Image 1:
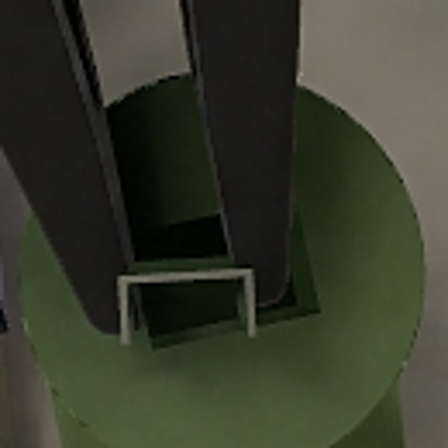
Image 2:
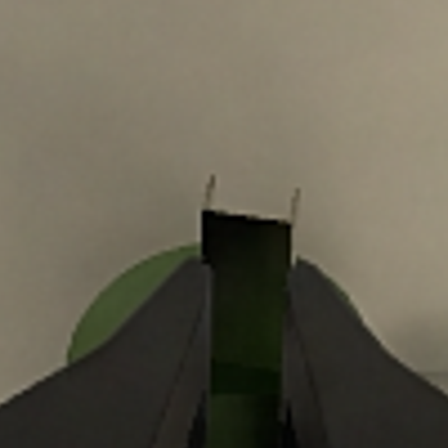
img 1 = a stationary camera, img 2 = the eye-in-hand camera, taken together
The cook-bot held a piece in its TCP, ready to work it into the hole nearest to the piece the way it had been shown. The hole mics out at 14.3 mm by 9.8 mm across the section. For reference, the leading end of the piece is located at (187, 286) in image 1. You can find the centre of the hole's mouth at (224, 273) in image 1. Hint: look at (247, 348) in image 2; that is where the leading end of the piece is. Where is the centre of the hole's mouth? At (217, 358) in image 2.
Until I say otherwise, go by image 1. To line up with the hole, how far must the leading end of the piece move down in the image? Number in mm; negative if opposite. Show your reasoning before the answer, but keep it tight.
Leading end at (187, 286), hole at (224, 273)
Gap along the axis ≈ 1.4 mm
Pushed straight in, it lands at (186, 285)
Its miss has a component of 12.3 px down in the image
Scale that way ≈ 12.14 px/mm
Offset = 12.3 / 12.14 = 1.0 mm
So: -1.0

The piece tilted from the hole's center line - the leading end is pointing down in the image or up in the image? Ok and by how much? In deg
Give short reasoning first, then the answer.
Leading end at (187, 286)
20 mm back along its center line: (187, 301)
If it were straight, that would be at (204, 295)
The difference has a component of 6.0 px down in the image
At about 14.37 px/mm, that's 6.0 / 14.37 = 0.4 mm
Its back end leans asin(0.4 / 20) = 1° that way, so its leading end points up in the image
So: up, 1°

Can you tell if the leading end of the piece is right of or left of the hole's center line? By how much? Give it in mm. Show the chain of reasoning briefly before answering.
Leading end at (187, 286), hole at (224, 273)
Gap along the axis ≈ 1.4 mm
Pushed straight in, it lands at (186, 285)
Its miss has a component of 38.3 px left
Scale that way ≈ 12.05 px/mm
Offset = 38.3 / 12.05 = 3.2 mm
So: left, 3.2 mm

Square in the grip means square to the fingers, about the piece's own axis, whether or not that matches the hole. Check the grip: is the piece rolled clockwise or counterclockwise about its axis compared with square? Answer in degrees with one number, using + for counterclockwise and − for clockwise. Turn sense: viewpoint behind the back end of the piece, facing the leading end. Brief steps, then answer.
Across its leading end, its midline runs from (132, 289) to (242, 283)
Square in the fingers, that would run from (133, 297) to (241, 275)
So it's rolled about 9° clockwise
So: -9

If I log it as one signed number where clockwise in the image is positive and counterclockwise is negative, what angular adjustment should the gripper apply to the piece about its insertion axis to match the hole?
-9°

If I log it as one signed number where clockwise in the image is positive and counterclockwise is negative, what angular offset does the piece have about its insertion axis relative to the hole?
9°

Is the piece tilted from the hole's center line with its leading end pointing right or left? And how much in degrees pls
right, 4°

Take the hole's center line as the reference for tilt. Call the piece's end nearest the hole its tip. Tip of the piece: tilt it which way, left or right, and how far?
4° to the left
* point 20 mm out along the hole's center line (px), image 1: (248, 280)
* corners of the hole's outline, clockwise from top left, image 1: (127, 233), (295, 197), (320, 313), (152, 350)
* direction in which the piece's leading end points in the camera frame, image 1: [-0.03, 0.06, 1.00]
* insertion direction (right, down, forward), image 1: [-0.09, 0.08, 0.99]
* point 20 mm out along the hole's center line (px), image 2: (205, 244)
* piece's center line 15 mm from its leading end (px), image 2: (249, 262)
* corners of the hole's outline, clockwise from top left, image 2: (156, 323), (282, 321), (282, 395), (150, 396)
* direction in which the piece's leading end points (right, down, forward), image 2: [-0.01, 0.67, 0.74]
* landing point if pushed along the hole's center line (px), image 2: (247, 355)

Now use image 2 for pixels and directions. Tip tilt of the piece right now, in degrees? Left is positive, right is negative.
+4°
